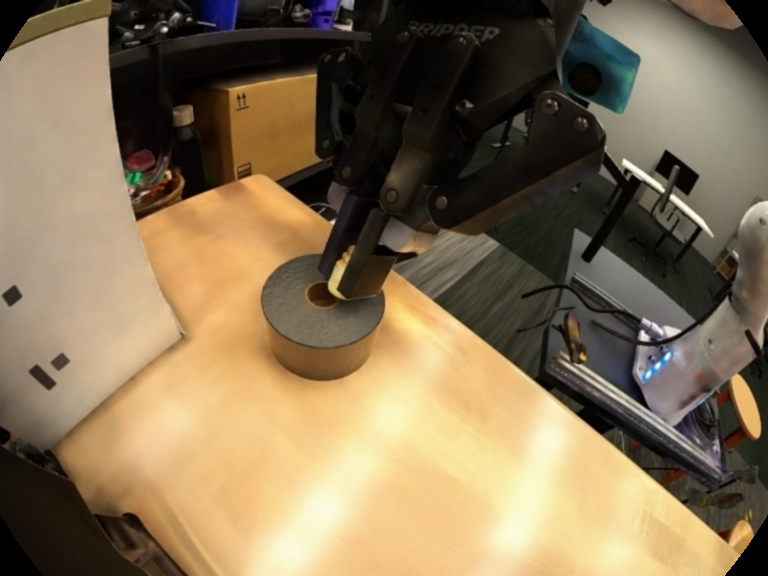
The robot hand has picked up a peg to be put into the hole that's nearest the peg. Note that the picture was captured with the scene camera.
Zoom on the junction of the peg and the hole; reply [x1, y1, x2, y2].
[280, 250, 400, 370]
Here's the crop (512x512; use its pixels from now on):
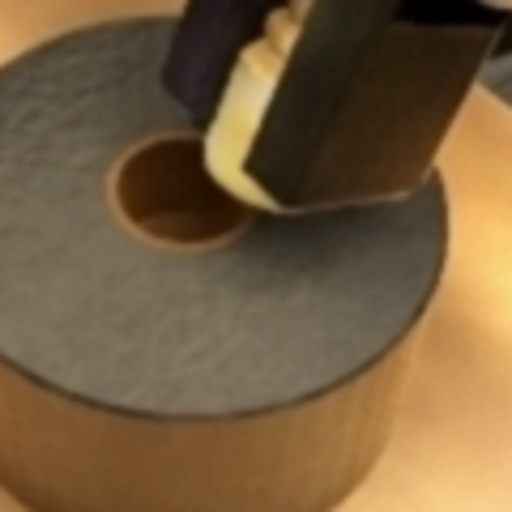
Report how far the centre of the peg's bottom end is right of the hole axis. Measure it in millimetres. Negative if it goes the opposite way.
+8.0
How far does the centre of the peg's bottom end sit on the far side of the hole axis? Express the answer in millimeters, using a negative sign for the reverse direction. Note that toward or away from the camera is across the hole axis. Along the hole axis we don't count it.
-1.8
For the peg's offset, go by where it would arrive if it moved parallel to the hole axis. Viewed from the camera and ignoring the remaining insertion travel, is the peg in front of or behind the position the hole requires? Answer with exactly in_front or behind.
in_front
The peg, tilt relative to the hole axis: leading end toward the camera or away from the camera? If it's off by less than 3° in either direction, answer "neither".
Toward
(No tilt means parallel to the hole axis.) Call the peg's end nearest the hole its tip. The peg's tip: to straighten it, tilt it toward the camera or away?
Away, by 18°.
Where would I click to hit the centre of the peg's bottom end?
(264, 177)
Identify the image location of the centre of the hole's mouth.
(185, 188)
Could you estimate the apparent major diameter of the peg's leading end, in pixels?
132 px
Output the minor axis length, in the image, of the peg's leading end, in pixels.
62 px
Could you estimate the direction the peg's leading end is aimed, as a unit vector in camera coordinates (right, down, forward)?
[-0.39, 0.82, 0.41]
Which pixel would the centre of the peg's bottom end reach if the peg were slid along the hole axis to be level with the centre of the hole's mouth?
(260, 209)
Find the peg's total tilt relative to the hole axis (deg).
23°
